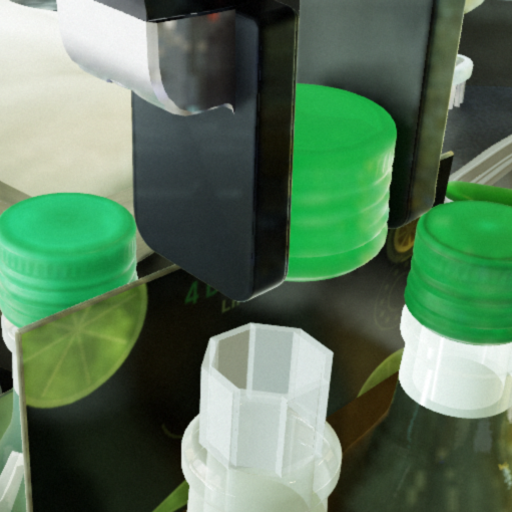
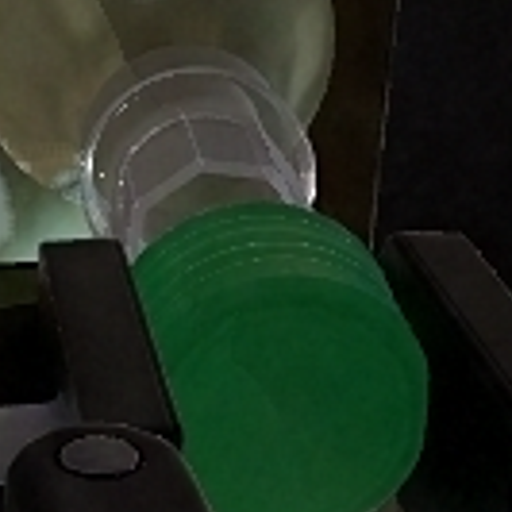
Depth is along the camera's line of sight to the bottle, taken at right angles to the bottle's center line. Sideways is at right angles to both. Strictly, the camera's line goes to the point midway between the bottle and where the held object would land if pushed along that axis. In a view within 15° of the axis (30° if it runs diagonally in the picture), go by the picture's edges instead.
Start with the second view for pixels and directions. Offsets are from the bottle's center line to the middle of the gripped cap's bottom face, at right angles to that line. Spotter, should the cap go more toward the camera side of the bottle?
No
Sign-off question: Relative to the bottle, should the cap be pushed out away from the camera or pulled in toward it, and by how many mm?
Out away from the camera, 2.2 mm
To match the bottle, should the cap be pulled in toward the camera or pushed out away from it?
Pushed out
